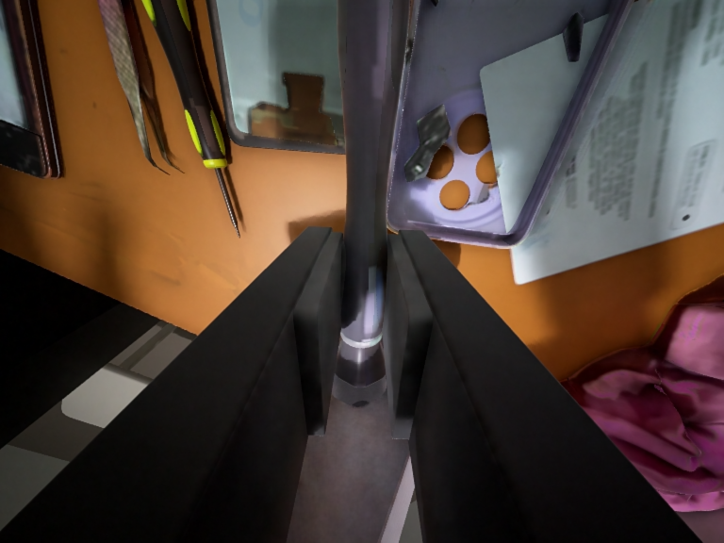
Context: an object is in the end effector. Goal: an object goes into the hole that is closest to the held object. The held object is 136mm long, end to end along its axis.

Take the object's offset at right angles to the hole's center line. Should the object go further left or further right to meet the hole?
left
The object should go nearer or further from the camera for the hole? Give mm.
Nearer, 2 mm.
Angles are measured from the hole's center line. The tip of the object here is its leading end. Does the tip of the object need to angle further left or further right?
Further right
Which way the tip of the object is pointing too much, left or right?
It points too much to the left.
